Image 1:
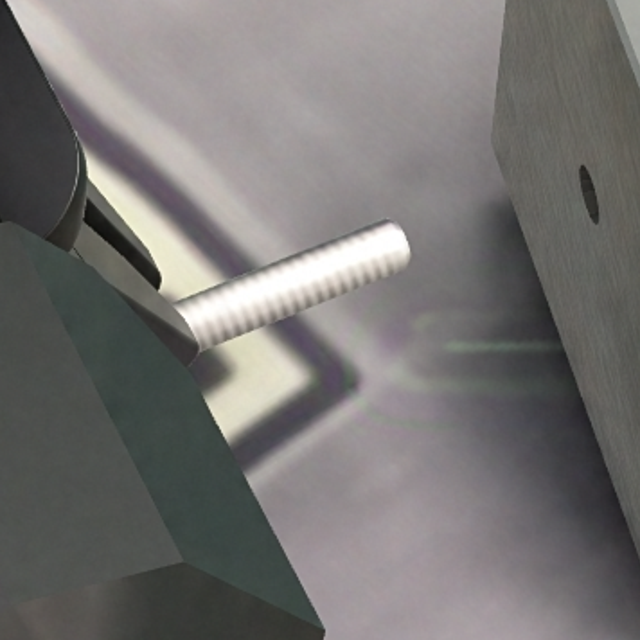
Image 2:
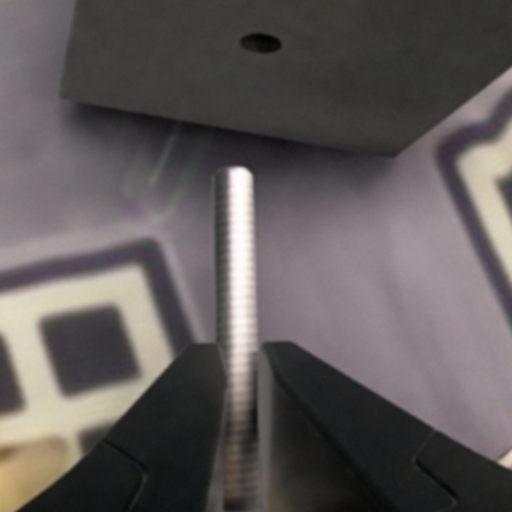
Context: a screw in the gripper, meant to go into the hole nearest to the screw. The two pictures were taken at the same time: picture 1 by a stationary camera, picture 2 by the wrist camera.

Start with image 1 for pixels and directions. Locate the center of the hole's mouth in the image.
(589, 194)
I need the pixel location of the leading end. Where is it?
(402, 240)
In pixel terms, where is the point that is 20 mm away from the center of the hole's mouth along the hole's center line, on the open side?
(393, 243)
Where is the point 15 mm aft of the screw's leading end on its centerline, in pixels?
(262, 296)
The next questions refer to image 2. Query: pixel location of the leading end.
(232, 170)
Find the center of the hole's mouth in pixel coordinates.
(260, 43)
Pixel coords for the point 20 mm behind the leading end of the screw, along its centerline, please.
(235, 316)
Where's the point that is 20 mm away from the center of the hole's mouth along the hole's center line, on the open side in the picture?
(249, 176)
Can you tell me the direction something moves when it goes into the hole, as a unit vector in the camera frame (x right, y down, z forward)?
[0.12, -0.93, 0.35]
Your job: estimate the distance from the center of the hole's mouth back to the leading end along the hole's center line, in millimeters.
19
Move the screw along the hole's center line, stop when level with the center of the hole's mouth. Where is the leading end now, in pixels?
(243, 50)
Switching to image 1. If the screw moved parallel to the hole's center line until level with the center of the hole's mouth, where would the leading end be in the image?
(581, 195)
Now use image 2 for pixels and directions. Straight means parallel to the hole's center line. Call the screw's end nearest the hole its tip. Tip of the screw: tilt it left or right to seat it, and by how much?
Right by 7°
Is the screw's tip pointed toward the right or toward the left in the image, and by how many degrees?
Toward the left, 7°
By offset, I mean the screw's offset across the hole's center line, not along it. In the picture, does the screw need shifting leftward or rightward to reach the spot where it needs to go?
It needs shifting rightward.
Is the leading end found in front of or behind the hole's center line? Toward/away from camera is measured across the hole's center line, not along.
behind
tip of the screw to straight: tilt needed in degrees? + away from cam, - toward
+4°
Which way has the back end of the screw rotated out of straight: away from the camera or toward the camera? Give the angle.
Away from the camera, 4°
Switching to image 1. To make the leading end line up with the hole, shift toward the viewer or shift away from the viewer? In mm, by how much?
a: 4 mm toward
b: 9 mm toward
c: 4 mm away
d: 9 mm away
a
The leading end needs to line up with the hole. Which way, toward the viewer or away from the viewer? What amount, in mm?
4 mm toward
